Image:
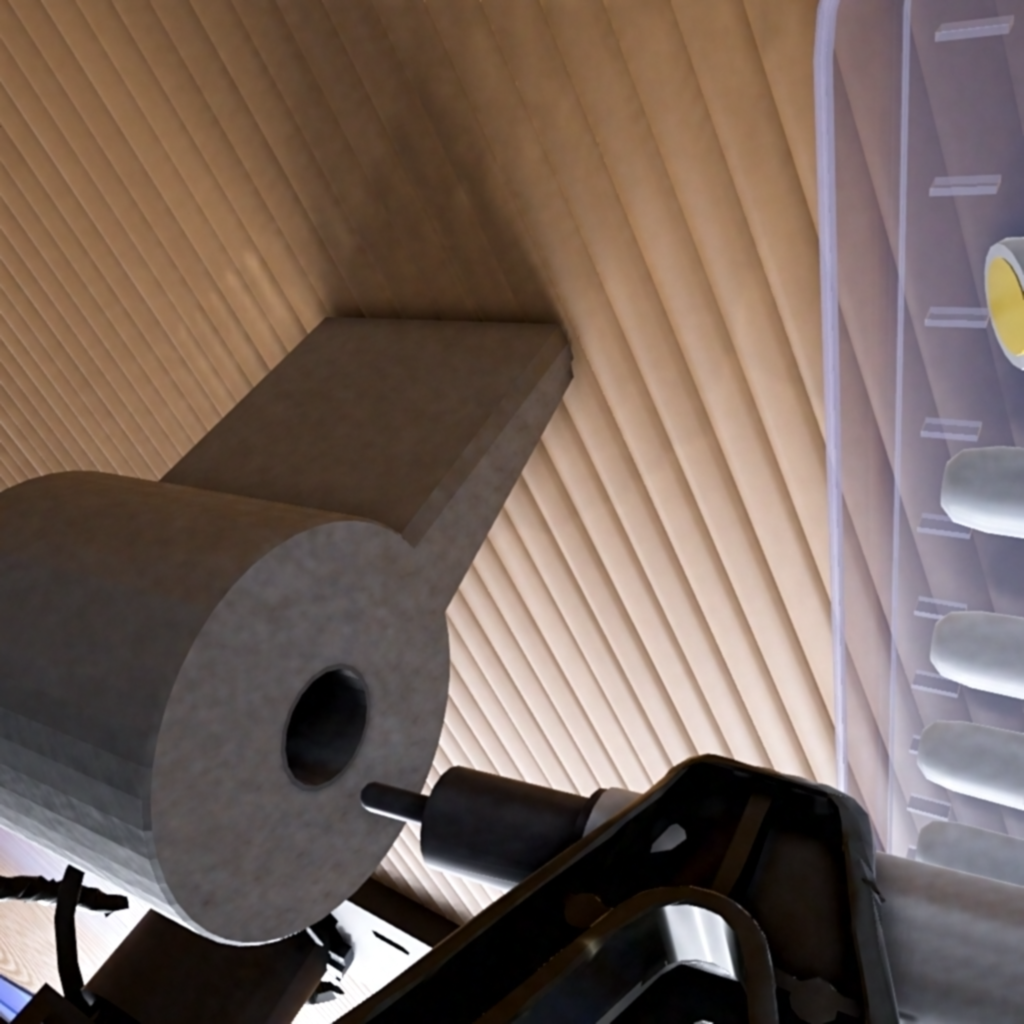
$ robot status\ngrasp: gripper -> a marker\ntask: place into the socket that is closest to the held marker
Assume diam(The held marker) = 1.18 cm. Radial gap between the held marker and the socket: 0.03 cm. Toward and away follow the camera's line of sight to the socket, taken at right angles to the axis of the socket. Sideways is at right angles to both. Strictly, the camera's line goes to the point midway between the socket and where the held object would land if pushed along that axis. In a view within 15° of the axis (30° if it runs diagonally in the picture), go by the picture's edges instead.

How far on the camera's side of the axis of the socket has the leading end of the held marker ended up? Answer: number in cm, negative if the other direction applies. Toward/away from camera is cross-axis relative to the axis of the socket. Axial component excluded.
0.41
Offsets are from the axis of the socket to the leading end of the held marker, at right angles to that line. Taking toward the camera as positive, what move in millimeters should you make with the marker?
-4.1 mm
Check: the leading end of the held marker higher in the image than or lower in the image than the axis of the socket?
Lower
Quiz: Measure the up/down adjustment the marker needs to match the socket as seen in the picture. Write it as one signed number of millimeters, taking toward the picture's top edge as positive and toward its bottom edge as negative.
+4.9 mm
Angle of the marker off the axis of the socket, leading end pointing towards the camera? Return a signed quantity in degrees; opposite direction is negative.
3
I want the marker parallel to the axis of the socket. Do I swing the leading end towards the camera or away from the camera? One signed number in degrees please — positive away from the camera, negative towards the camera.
3
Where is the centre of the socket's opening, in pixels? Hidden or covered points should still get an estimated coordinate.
(328, 727)
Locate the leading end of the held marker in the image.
(362, 793)
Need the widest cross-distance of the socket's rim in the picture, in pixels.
122 px
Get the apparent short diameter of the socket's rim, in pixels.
73 px
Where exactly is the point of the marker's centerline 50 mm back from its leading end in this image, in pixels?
(935, 951)
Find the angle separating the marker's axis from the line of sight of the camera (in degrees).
57 deg
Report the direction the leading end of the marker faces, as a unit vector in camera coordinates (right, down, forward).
[-0.89, -0.09, 0.46]
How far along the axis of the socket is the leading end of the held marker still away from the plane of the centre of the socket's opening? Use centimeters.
1.01 cm
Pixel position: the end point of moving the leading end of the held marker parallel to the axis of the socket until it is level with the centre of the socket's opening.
(286, 764)
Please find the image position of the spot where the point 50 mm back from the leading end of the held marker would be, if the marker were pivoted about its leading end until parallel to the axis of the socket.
(926, 1003)
